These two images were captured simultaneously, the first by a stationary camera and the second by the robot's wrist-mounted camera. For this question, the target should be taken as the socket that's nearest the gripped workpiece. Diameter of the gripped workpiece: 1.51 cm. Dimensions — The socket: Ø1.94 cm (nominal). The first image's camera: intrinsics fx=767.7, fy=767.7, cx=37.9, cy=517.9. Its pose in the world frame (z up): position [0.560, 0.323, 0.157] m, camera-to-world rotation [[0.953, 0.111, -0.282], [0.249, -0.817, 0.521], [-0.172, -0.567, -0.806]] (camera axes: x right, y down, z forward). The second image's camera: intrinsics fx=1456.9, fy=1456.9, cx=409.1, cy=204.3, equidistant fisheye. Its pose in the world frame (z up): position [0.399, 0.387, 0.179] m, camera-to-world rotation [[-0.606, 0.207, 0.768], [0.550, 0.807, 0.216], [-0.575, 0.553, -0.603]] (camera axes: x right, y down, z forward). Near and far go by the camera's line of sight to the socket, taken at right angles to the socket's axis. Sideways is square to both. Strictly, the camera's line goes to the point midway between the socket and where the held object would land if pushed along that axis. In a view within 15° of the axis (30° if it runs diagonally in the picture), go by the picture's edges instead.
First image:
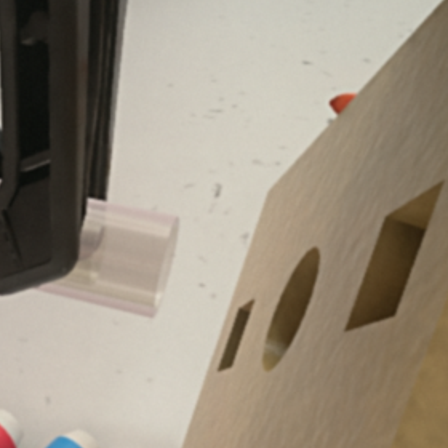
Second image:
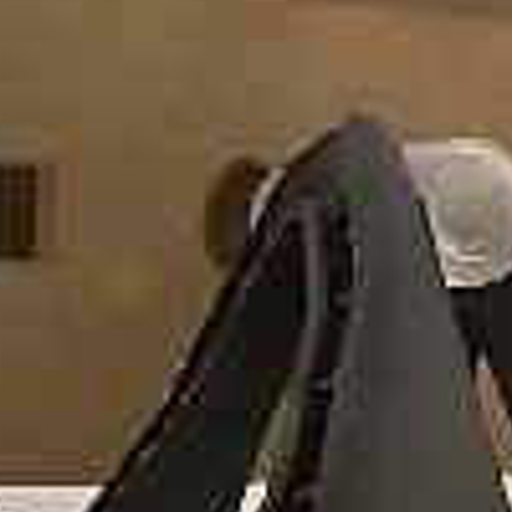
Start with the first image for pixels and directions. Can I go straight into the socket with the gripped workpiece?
No. Swing the gripped workpiece's rear end 5.1° toward the top of the picture and 9.8° to the near side, pivoting on its leading end. Move the gripped workpiece 0.16 cm to the far side. Then push it straight in.
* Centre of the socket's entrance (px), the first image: (289, 310)
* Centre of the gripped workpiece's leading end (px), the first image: (166, 268)
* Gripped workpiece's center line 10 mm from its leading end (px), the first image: (102, 254)
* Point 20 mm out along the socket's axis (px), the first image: (166, 271)
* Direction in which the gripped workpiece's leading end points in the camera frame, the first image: [0.95, 0.27, -0.18]
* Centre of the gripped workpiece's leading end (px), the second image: (305, 224)
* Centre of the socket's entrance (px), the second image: (271, 222)
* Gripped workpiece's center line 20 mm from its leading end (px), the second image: (392, 217)
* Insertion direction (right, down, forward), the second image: [-0.37, 0.00, 0.93]
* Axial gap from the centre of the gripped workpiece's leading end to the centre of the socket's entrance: 2.02 cm
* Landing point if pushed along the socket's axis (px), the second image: (260, 222)
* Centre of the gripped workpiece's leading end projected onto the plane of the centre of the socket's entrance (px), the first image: (292, 309)
